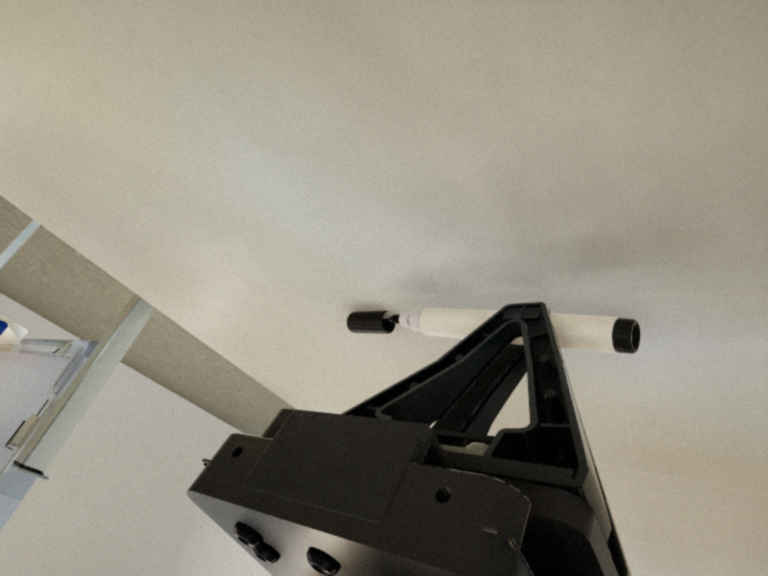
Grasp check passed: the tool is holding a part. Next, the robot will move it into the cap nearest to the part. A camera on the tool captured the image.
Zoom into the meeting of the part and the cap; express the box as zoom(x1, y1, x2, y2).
zoom(320, 220, 470, 370)
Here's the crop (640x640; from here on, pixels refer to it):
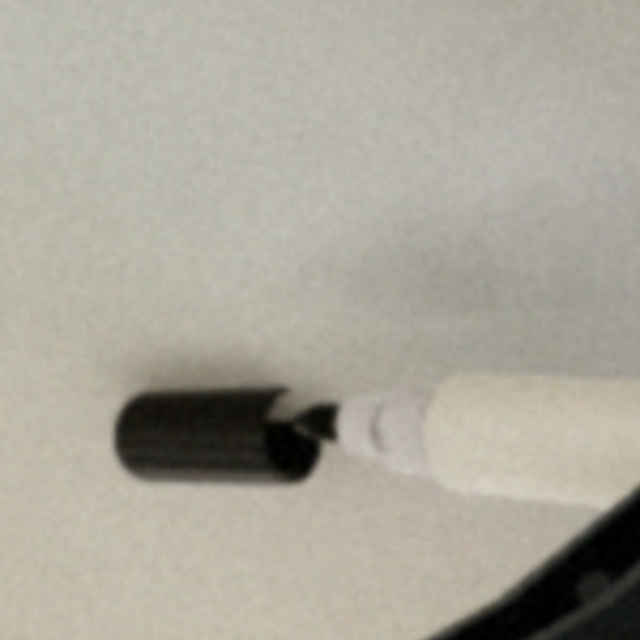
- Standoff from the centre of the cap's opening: 10.2 mm
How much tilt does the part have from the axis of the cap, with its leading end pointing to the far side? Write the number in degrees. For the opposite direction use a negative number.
3.7
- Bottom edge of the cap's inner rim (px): (294, 477)
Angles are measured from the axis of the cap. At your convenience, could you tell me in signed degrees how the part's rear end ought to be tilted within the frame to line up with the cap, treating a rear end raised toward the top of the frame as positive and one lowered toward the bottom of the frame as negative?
+3.8°
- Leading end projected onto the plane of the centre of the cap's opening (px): (220, 421)
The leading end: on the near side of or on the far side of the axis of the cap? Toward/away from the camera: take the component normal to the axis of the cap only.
Near side
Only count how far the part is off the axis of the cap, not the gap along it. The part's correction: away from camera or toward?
Away from the camera.
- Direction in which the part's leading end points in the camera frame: [-0.73, -0.01, 0.68]
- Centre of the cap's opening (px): (294, 435)
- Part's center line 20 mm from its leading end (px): (456, 431)
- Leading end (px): (297, 420)
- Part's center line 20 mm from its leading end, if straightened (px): (464, 417)
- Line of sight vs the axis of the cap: 51.1°
